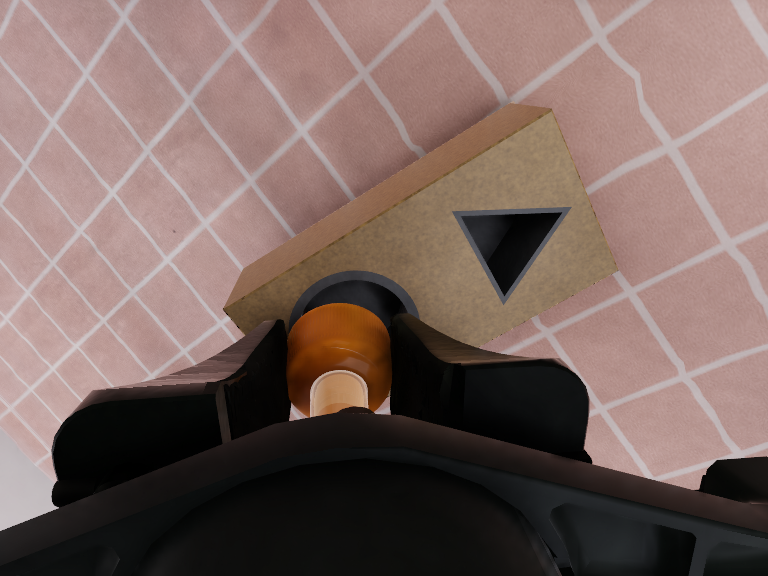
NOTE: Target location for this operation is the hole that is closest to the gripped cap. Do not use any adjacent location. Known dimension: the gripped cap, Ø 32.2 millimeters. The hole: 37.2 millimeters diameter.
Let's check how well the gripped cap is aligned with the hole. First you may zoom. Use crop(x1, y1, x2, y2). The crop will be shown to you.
crop(200, 170, 470, 440)
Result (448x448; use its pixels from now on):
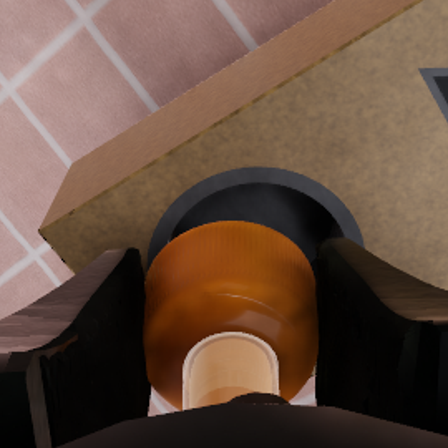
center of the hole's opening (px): [257, 268]
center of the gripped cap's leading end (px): [230, 291]
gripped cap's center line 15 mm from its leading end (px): [230, 340]
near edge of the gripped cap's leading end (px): [227, 217]
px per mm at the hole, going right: 5.0
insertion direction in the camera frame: [-0.09, -0.40, 0.91]
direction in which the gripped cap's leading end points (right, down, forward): [-0.08, -0.46, 0.89]
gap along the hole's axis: 0.93 cm
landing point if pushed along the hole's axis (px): [230, 268]
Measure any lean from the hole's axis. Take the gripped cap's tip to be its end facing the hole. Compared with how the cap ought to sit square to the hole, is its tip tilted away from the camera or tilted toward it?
Toward it
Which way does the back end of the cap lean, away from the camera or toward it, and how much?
Away from the camera, 4 degrees.
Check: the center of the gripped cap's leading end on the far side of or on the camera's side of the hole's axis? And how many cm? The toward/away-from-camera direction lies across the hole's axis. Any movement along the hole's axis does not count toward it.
0.03 cm to the camera's side
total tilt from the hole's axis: 4 degrees
